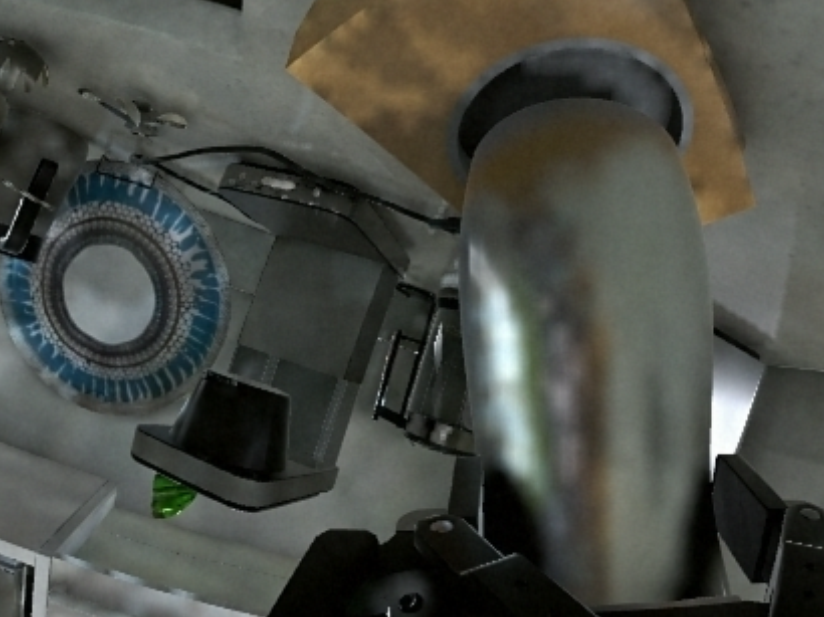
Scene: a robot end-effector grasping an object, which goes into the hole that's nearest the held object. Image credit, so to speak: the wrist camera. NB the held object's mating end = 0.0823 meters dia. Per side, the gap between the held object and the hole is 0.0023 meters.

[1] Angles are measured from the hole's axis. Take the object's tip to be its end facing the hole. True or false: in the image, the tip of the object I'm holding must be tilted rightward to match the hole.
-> False
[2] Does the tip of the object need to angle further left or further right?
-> Further left
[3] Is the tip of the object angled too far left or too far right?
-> Too far right
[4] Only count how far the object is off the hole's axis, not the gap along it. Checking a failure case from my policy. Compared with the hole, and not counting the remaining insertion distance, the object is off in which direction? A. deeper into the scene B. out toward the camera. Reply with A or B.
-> A
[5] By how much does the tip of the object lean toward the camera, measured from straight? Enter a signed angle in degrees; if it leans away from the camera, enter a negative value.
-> 3°
